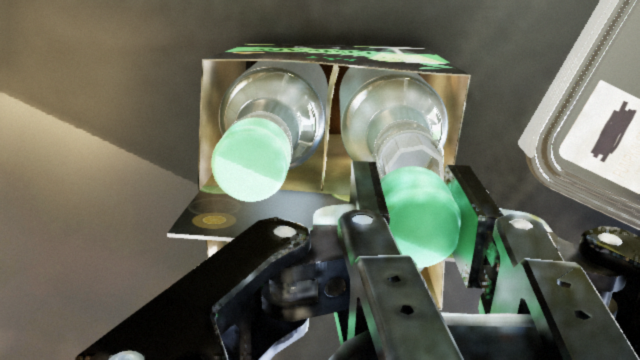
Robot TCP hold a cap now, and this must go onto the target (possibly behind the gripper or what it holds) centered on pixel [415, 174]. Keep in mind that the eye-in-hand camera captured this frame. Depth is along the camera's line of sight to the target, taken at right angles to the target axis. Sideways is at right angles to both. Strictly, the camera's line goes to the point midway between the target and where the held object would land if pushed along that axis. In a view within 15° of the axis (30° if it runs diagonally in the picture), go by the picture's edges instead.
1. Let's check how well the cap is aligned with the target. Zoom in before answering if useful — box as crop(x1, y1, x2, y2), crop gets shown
crop(330, 110, 470, 250)
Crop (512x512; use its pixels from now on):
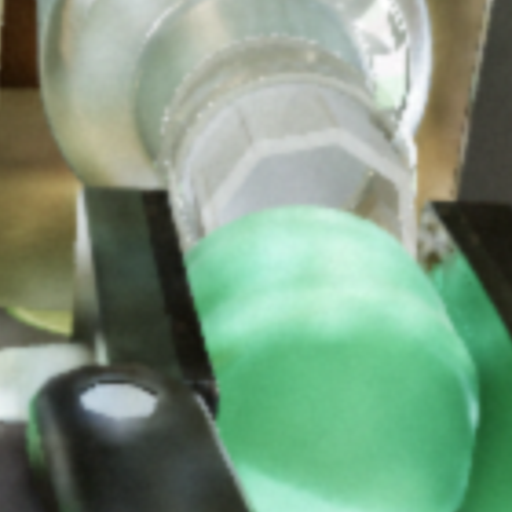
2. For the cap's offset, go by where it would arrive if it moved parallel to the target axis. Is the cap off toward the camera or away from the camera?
away from the camera
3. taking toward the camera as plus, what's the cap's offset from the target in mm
-4 mm
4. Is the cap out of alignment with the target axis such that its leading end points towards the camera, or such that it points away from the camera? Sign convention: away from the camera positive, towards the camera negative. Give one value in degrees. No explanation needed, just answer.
-6
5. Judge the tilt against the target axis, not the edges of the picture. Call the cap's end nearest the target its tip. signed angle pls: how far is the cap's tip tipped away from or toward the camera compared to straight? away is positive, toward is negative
-6°
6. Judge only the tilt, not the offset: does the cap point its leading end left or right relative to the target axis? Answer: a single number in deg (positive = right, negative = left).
0
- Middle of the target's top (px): [311, 234]
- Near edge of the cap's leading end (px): [238, 215]
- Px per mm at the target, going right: 11.2
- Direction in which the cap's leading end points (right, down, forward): [-0.02, -0.42, 0.91]
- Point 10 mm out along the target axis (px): [327, 270]
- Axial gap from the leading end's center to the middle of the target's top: 13 mm
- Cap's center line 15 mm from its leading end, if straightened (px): [313, 408]
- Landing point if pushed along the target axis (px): [271, 288]
